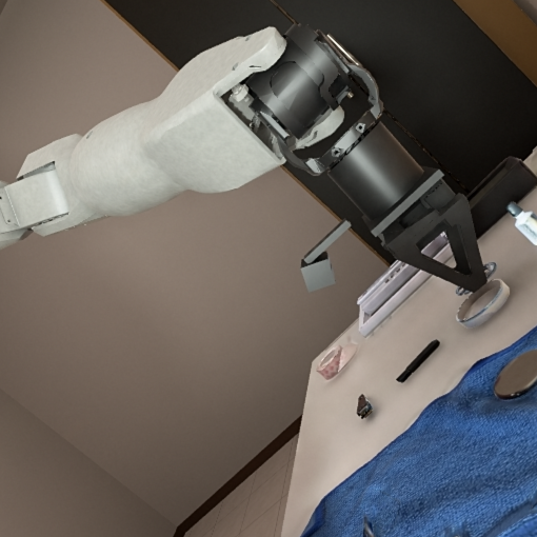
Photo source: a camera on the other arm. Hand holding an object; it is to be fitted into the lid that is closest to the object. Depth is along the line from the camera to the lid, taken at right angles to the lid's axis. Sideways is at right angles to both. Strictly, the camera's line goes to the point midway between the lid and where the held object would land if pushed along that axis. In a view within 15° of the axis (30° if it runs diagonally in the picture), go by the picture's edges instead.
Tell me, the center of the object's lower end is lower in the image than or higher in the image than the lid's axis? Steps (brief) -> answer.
Lower end at [477, 280], lid at [478, 300]
Gap along the axis ≈ 8.6 mm
Pushed straight in, it lands at [484, 287]
Its miss has a component of 13.4 px toward the top of the picture
Scale that way ≈ 1.25 px/mm
Offset = 13.4 / 1.25 = 10.7 mm
=> Higher

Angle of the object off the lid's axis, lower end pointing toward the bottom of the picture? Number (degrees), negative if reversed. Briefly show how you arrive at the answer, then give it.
Lower end at [477, 280]
10 mm back along its center line: [469, 272]
If it were straight, that would be at [468, 272]
The difference has a component of 0.9 px toward the top of the picture
At about 1.25 px/mm, that's 0.9 / 1.25 = 0.7 mm
Its upper end leans asin(0.7 / 10) = 4° that way, so its lower end points toward the bottom of the picture
=> 4
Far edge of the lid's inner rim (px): [472, 293]
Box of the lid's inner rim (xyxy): [457, 279, 500, 320]
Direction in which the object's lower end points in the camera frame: [0.71, 0.69, 0.16]
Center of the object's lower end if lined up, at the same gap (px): [471, 293]
